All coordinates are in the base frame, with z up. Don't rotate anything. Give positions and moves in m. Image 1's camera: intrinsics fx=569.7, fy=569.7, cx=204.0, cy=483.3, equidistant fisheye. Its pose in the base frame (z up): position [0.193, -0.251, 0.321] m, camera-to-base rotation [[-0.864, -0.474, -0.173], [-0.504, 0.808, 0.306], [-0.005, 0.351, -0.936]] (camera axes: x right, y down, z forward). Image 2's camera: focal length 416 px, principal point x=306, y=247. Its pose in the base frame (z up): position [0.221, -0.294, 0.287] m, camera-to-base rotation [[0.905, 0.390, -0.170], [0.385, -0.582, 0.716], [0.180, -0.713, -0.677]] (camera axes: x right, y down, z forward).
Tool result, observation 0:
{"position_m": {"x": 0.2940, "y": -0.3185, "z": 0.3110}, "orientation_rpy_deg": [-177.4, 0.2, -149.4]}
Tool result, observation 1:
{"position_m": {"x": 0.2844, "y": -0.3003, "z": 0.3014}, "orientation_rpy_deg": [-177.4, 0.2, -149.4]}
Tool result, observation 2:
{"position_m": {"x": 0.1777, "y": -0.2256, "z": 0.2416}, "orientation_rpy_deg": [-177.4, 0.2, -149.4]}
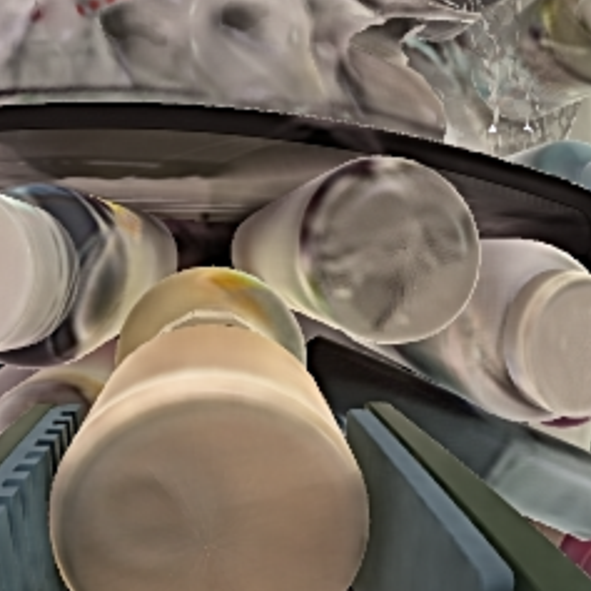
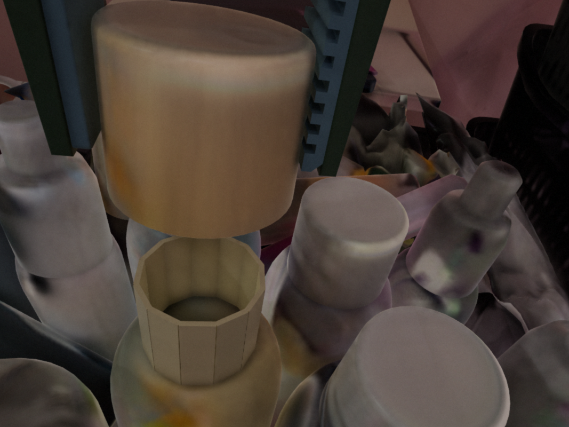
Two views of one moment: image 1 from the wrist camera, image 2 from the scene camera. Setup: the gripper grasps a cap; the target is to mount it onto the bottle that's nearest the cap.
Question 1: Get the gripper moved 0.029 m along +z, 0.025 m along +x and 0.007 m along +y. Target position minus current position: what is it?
{"x": 0.0250, "y": 0.0070, "z": 0.0290}
